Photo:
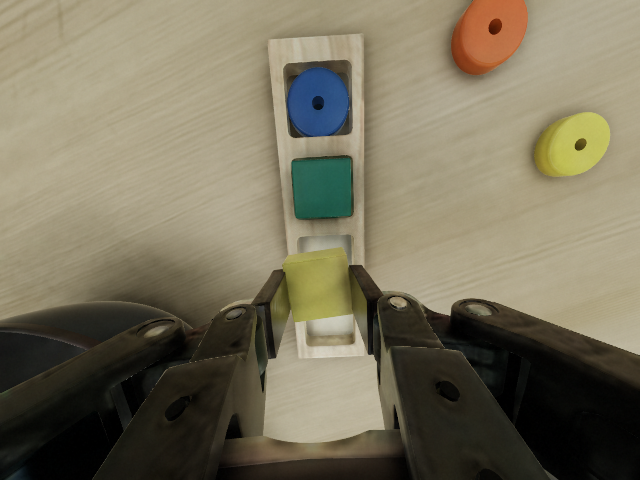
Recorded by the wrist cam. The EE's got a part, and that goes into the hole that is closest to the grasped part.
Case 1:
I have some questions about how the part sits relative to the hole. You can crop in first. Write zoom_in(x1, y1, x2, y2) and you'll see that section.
zoom_in(280, 190, 420, 330)
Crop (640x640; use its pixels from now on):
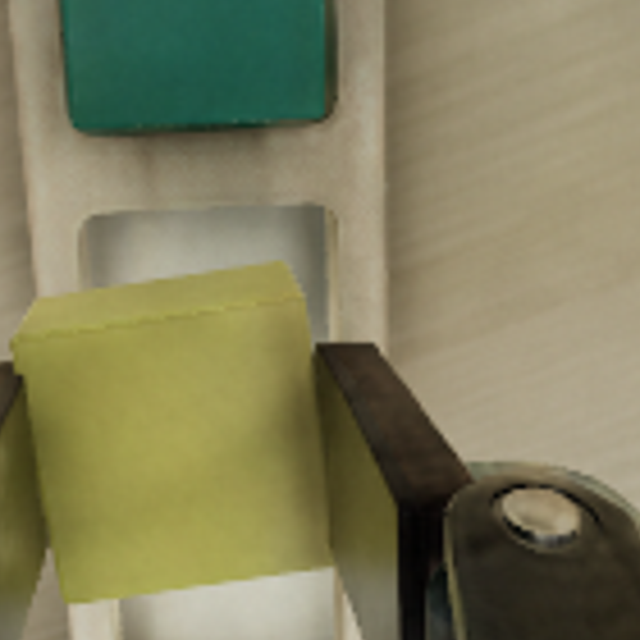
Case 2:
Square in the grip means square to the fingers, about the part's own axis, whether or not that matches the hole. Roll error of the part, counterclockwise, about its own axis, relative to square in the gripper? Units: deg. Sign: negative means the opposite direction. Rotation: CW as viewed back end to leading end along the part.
5.2
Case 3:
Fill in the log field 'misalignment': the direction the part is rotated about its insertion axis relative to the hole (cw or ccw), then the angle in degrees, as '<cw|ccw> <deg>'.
ccw 5.9
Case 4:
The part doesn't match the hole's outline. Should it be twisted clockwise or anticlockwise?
clockwise
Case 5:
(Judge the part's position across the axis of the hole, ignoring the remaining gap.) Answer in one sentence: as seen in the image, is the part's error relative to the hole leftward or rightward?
Its error is leftward.
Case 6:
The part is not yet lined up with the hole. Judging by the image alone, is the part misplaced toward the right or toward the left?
Toward the left
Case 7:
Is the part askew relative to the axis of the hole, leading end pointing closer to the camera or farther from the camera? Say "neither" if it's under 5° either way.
neither
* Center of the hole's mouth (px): [213, 329]
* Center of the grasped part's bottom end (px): [179, 398]
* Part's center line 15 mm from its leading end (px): [179, 450]
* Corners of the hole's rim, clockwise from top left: [75, 214], [340, 200], [343, 438], [95, 450]
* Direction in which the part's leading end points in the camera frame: [0.00, -0.19, 0.98]
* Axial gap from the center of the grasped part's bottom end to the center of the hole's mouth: 25.9 mm
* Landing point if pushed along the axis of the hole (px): [181, 328]
